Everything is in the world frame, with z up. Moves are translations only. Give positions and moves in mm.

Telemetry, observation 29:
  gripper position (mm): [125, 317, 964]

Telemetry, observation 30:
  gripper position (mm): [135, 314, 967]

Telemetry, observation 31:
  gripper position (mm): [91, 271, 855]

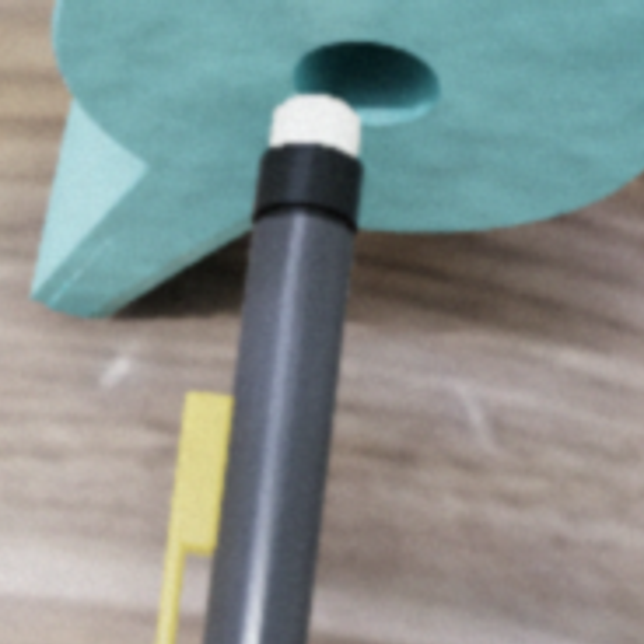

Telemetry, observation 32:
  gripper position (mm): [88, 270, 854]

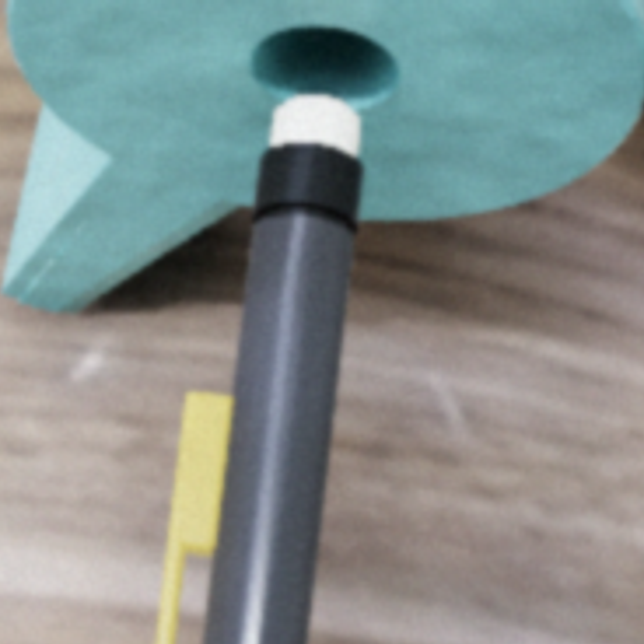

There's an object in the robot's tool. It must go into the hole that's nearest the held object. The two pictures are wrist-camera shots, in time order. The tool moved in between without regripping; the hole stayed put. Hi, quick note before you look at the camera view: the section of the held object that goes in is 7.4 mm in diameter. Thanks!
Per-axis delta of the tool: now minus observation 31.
[-3, -1, -1]
